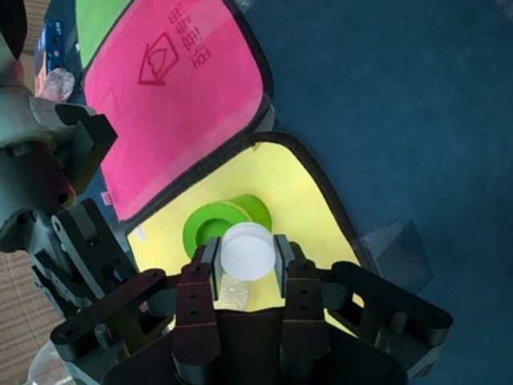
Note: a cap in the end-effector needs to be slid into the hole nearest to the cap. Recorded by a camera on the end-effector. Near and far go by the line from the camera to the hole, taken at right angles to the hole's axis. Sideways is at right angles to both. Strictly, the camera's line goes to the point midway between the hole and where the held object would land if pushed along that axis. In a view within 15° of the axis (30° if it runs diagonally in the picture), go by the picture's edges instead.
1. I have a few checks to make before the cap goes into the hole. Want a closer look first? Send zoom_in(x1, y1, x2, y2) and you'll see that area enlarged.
zoom_in(140, 120, 340, 320)
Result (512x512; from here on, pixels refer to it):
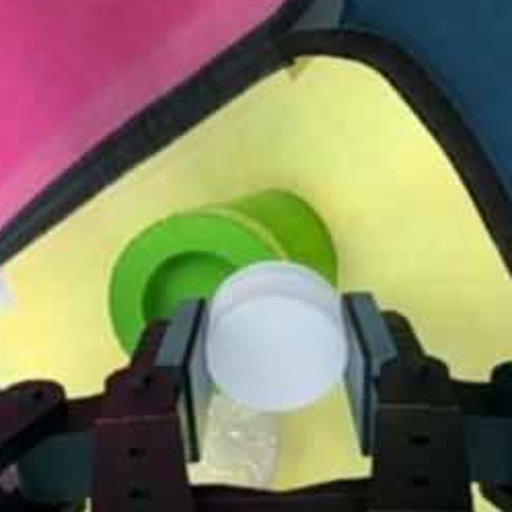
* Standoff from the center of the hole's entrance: 27.5 mm
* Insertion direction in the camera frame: [0.03, -0.09, 1.00]

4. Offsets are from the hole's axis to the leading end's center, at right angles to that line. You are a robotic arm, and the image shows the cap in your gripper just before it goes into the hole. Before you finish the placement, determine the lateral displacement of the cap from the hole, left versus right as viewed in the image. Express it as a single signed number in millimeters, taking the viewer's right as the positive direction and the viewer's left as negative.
+19.5 mm

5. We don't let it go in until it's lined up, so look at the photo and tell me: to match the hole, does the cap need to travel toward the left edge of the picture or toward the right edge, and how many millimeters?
Toward the left edge, 19.5 mm
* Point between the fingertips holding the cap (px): (276, 345)
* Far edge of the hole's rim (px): (177, 357)

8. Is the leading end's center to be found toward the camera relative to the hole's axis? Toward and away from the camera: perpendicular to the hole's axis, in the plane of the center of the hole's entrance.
Yes

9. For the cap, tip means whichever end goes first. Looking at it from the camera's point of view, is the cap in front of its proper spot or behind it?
front
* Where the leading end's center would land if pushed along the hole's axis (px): (281, 292)
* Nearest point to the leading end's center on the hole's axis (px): (179, 337)
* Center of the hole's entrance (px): (198, 308)
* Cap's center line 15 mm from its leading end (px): (276, 354)

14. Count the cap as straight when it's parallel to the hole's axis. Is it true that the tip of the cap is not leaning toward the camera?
No

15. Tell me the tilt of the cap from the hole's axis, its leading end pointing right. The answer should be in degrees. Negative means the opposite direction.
-10

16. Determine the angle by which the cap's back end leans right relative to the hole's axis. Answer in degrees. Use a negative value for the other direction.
10
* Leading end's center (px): (275, 319)
